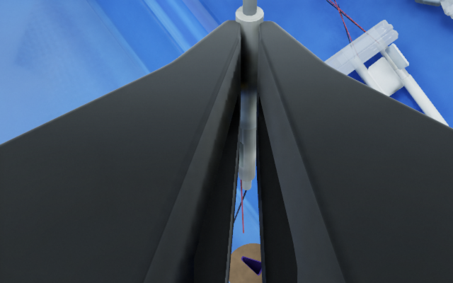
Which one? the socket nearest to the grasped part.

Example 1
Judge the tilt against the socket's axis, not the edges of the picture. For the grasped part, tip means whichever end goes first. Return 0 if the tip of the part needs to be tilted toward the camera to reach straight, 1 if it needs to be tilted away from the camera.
0

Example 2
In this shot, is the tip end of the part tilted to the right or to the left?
It's tilted to the left.

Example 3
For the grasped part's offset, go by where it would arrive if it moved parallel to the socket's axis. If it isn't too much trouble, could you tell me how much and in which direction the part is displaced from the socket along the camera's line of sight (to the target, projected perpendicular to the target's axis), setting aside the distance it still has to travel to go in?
6.9 mm away from the camera

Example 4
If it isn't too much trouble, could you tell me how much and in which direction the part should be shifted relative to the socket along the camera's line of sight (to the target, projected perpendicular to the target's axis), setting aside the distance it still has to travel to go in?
6.9 mm toward the camera

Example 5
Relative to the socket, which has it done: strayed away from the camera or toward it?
away
